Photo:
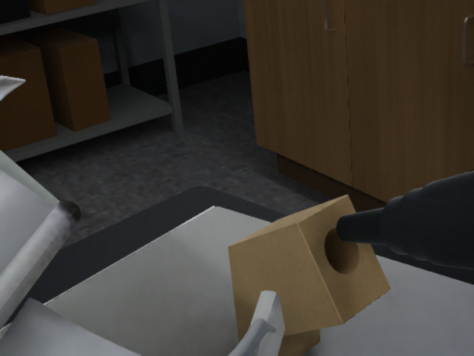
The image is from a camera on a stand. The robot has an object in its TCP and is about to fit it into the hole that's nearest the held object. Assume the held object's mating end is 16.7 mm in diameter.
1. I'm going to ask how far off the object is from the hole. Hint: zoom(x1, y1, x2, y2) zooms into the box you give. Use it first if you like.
zoom(214, 60, 474, 320)
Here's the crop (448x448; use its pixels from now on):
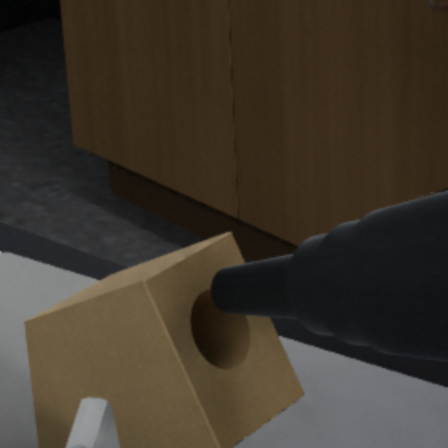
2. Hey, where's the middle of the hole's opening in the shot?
(220,328)
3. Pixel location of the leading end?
(228,290)
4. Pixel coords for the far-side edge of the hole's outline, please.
(247,320)
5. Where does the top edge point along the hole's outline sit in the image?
(208,289)
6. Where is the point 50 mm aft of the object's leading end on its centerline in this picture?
(399,280)
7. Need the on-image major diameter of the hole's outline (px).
83 px
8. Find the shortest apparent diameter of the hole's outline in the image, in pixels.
57 px
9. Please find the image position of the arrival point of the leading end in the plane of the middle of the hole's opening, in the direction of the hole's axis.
(206,297)
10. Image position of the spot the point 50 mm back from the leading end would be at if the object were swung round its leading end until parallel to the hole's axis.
(413,231)
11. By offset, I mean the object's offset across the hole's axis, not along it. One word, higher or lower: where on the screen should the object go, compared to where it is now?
lower
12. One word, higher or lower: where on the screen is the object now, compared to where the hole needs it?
higher
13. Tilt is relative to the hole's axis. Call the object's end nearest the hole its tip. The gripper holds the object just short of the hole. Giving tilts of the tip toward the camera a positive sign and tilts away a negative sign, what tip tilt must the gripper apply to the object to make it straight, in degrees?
+9°
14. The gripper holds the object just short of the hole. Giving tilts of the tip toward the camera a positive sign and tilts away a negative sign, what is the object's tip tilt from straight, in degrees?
-9°
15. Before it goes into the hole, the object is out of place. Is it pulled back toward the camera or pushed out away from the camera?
Pulled back
